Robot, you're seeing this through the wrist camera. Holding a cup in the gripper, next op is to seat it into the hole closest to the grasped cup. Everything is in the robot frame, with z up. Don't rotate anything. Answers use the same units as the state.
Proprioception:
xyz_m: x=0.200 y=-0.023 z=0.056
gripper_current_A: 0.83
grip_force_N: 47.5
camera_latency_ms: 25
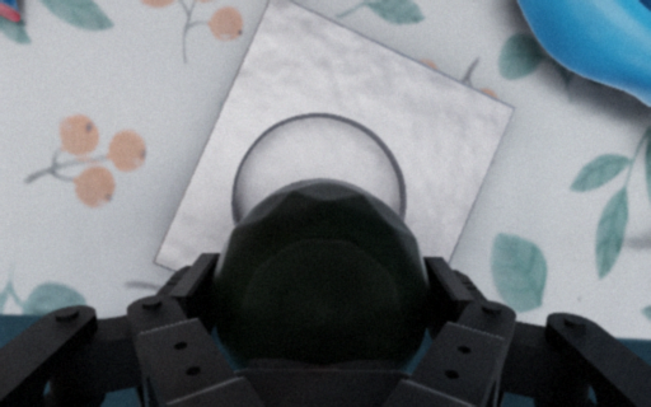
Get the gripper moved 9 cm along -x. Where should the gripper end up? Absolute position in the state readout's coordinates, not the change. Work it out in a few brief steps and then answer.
Now at x=0.200 y=-0.023 z=0.056
Move by x=-0.090 y=0.000 z=0.000
x: 0.200 - 0.090 = 0.110
y: -0.023 + 0.000 = -0.023
z: 0.056 + 0.000 = 0.056
Answer: x=0.110 y=-0.023 z=0.056
